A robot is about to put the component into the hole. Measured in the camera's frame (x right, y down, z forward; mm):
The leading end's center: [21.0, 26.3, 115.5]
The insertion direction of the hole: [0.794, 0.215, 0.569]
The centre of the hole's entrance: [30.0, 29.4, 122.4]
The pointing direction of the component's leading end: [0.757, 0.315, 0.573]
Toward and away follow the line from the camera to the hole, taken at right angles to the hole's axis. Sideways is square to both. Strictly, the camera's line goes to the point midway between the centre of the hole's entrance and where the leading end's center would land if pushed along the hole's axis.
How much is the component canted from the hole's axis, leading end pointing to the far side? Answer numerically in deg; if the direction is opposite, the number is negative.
2
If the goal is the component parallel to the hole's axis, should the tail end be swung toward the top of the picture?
no
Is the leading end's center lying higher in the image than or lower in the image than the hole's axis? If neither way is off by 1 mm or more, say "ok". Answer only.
ok
